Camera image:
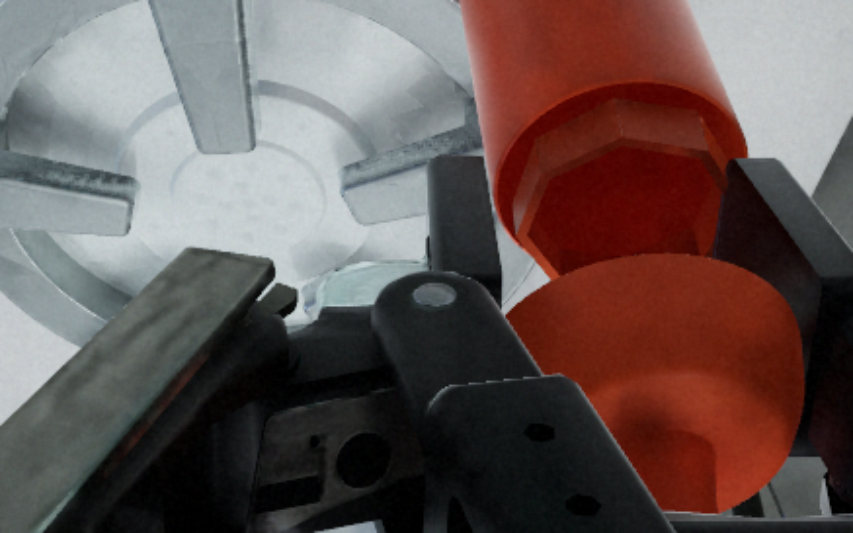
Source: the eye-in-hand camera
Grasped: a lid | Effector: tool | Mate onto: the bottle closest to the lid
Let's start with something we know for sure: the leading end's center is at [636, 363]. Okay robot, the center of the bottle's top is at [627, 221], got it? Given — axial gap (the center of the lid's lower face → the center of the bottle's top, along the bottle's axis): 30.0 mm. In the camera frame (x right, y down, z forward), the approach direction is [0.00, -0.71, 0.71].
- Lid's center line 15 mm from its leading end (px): [658, 476]
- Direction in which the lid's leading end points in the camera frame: [-0.01, -0.70, 0.71]
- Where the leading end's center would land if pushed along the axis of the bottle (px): [602, 181]
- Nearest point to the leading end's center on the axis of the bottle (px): [663, 403]

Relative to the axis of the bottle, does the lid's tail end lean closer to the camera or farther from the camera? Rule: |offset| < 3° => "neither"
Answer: neither

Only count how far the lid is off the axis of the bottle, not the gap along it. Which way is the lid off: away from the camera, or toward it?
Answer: toward

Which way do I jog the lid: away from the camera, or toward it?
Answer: away

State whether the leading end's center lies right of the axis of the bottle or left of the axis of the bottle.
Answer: Left

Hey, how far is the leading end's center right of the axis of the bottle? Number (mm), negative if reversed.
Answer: -2.2
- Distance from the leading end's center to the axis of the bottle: 8.3 mm
